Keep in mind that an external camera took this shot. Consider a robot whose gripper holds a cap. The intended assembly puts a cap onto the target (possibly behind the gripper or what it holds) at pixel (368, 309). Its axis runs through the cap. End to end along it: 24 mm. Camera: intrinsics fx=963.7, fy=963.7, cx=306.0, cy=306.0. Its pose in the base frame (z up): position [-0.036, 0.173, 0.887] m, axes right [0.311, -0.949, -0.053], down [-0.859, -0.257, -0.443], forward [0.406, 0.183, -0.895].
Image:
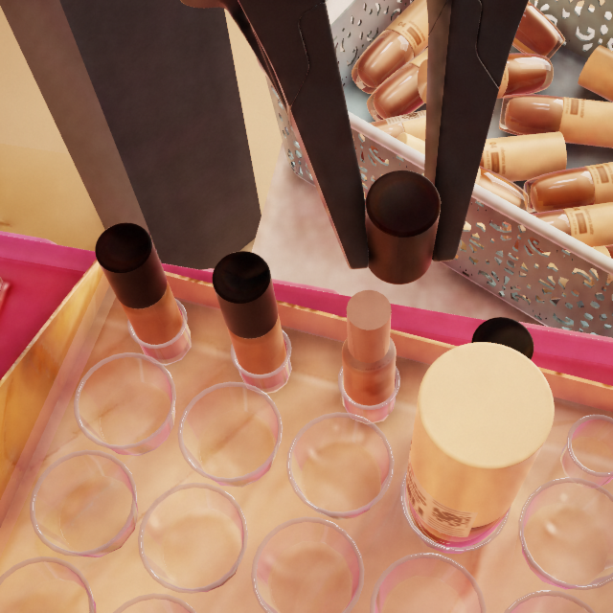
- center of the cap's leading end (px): [398, 254]
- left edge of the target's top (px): [346, 309]
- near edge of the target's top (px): [367, 330]
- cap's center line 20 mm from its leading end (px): [403, 212]
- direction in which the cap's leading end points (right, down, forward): [0.04, 0.37, 0.93]
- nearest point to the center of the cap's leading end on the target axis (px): [369, 252]
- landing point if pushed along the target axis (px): [394, 312]

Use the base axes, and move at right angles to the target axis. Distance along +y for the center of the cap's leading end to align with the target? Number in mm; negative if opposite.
6.2

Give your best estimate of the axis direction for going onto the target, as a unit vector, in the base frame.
[0.00, 0.00, -1.00]

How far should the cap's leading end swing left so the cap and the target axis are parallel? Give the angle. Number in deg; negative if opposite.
-1

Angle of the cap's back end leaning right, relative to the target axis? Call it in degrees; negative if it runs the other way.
1

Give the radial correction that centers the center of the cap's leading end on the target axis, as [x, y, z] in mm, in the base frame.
[-1.1, 6.2, 0.0]

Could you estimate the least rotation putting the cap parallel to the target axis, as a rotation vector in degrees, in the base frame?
[-2, 4, 0]

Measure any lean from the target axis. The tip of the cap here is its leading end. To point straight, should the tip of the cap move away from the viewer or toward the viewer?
toward

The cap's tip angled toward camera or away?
away
